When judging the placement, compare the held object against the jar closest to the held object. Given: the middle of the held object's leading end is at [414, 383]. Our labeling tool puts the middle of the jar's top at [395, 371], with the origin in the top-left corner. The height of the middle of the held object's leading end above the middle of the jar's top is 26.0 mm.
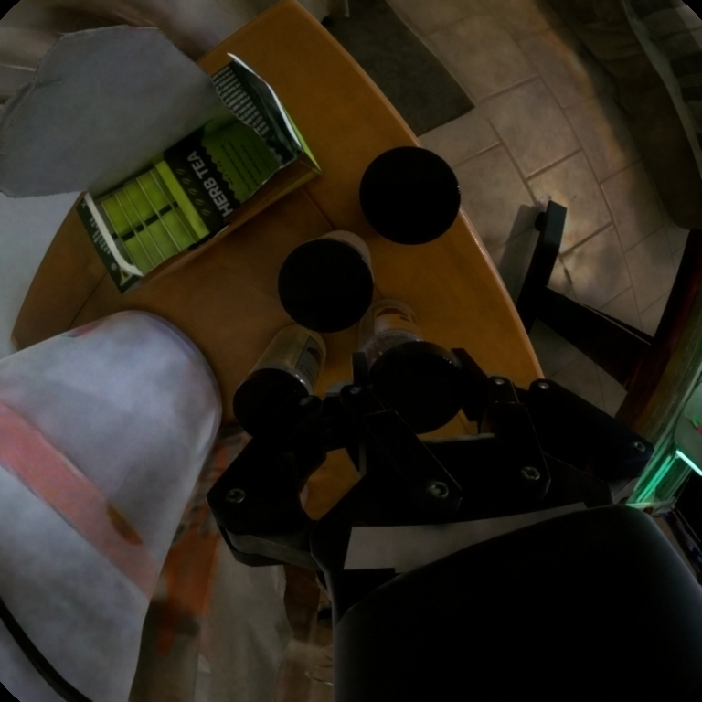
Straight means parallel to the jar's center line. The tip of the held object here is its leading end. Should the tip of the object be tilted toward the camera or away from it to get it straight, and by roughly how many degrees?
Away from the camera, 4.0°

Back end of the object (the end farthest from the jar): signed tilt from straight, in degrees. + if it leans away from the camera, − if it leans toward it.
4.0°

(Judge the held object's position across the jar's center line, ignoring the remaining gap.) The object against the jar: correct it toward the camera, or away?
away

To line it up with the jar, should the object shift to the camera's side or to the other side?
the other side
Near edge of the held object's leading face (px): [407, 341]
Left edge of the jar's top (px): [356, 378]
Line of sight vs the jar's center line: 27.3°
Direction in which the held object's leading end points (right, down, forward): [0.03, -0.46, 0.89]
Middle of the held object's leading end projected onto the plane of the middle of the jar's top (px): [408, 360]
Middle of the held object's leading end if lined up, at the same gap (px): [398, 395]
